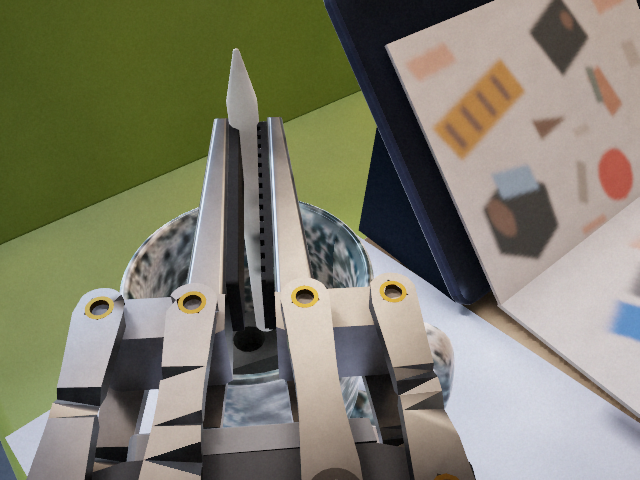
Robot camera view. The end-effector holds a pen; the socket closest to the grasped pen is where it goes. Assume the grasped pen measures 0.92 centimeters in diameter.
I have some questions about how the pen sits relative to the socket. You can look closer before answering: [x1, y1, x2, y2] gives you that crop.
[210, 280, 320, 390]
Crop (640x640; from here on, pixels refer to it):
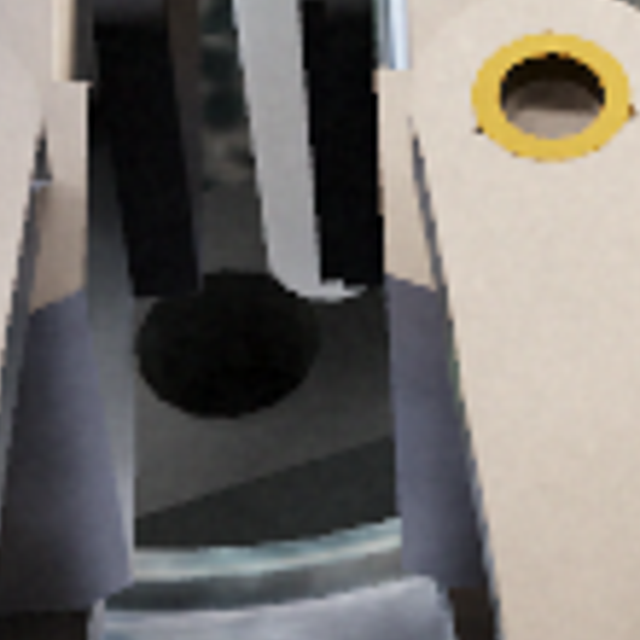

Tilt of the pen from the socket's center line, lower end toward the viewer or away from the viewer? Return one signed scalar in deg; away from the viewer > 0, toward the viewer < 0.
4

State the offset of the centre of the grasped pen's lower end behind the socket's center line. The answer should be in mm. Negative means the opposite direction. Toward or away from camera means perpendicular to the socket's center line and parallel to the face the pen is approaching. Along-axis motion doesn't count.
4.3

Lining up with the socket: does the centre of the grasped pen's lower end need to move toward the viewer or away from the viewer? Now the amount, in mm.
Toward, 4.3 mm

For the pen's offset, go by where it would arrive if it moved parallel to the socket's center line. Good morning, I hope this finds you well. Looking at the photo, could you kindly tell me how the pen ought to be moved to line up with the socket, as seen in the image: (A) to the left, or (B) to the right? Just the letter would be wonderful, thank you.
A

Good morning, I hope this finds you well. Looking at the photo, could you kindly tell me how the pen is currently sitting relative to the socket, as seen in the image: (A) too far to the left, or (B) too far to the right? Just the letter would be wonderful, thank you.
B
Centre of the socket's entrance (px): [227, 342]
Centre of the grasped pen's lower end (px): [331, 263]
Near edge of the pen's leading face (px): [338, 310]
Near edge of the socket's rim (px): [236, 417]
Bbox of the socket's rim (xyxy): [136, 269, 318, 418]
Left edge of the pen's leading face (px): [275, 272]
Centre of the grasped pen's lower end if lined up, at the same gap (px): [225, 325]
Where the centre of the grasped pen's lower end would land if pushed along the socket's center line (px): [333, 280]
